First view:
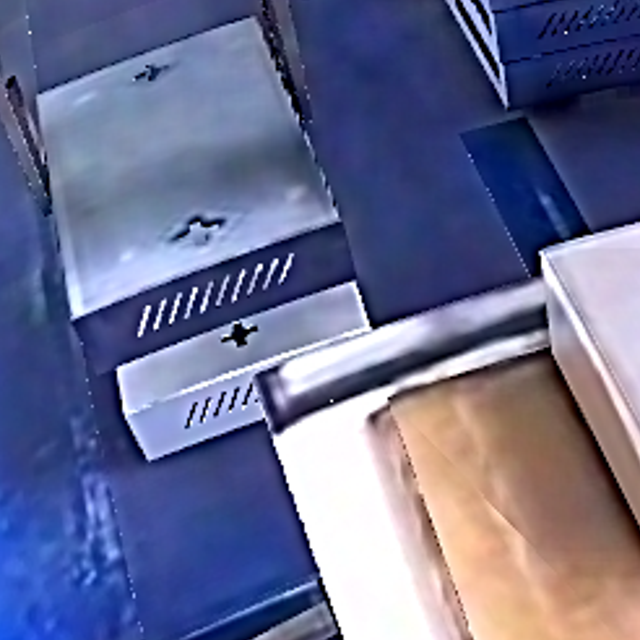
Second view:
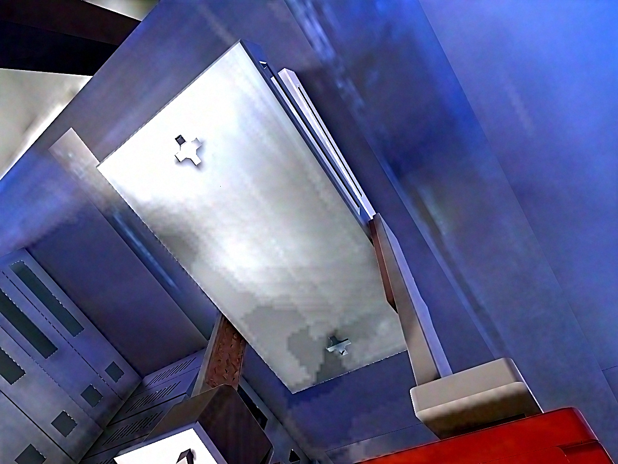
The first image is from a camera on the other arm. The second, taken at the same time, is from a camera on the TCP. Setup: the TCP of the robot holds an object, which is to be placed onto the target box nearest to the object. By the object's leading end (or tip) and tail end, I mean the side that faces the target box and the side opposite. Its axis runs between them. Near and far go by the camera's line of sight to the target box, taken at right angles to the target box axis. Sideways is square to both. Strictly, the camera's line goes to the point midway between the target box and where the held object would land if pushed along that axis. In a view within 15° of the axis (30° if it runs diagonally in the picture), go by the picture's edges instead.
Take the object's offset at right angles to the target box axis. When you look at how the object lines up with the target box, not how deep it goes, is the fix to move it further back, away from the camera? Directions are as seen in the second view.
Yes
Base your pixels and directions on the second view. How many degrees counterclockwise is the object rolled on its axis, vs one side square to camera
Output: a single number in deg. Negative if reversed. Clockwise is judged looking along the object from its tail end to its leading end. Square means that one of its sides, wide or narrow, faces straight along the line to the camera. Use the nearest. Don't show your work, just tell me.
-29
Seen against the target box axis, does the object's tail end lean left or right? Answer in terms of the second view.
right
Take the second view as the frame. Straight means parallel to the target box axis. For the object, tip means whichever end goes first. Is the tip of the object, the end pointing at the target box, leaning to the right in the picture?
No
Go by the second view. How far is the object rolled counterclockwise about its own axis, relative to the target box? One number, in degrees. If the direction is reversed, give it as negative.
2
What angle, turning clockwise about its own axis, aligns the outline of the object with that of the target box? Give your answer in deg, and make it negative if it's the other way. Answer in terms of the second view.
2
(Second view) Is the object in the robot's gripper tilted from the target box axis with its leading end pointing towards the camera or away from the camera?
towards
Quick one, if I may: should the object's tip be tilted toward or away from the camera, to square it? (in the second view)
Away
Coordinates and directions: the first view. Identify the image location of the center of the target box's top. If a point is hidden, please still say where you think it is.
x=212, y=237
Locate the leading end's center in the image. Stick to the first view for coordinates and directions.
x=189, y=201
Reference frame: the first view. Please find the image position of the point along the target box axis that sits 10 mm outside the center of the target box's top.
x=205, y=219
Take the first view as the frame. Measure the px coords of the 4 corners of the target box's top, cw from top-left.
x=83, y=169, x=291, y=96, x=371, y=327, x=123, y=416
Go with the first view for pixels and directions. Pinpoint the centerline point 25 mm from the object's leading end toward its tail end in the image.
x=172, y=151
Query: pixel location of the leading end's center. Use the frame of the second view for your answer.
x=283, y=233
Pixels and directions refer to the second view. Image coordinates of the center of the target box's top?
x=295, y=229
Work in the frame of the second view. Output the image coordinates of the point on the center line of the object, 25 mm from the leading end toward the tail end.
x=273, y=253
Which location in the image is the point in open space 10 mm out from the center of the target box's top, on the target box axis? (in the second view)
x=292, y=234
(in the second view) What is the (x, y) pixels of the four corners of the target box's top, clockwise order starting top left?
x=164, y=155, x=284, y=66, x=419, y=299, x=303, y=347
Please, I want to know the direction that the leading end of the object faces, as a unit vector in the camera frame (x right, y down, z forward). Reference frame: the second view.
[0.14, -0.40, 0.90]
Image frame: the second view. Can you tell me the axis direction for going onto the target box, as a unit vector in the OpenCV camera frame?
[0.15, -0.36, 0.92]
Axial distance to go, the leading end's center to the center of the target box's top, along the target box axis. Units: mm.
26 mm
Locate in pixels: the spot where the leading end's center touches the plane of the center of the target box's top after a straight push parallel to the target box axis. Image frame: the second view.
x=292, y=218
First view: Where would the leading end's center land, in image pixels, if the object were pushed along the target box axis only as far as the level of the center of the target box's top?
x=208, y=249
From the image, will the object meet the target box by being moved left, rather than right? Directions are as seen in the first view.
No
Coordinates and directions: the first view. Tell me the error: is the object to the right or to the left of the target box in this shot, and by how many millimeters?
To the left, 3 millimeters
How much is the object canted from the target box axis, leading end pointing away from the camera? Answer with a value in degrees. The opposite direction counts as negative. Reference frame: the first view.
-2
